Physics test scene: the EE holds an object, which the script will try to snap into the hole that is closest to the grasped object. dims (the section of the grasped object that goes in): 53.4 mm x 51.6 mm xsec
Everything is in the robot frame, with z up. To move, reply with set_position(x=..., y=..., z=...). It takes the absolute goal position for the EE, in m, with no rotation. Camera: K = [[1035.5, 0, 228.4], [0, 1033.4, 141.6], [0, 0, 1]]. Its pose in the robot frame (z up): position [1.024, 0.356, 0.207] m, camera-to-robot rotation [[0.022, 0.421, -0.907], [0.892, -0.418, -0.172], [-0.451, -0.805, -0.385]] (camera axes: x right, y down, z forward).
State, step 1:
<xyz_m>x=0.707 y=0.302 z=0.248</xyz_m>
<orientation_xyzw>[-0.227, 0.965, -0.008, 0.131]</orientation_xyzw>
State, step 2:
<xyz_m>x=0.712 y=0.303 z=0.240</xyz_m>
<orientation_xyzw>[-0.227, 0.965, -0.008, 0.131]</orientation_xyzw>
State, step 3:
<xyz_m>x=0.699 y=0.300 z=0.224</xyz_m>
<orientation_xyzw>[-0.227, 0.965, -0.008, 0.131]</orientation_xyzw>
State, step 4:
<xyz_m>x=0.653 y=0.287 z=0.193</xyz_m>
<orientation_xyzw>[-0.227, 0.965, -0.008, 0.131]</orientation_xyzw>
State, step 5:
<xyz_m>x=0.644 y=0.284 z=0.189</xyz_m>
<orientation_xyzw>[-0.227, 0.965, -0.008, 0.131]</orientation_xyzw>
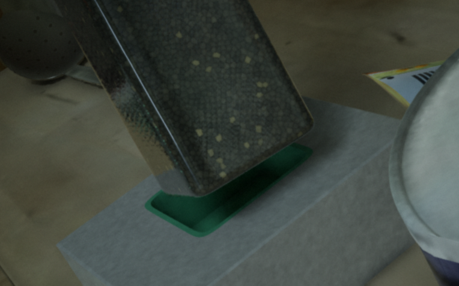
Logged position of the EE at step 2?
x=0.712 y=0.303 z=0.240
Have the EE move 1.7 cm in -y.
set_position(x=0.644, y=0.267, z=0.189)
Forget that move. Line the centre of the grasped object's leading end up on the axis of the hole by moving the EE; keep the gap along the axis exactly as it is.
set_position(x=0.623, y=0.272, z=0.189)
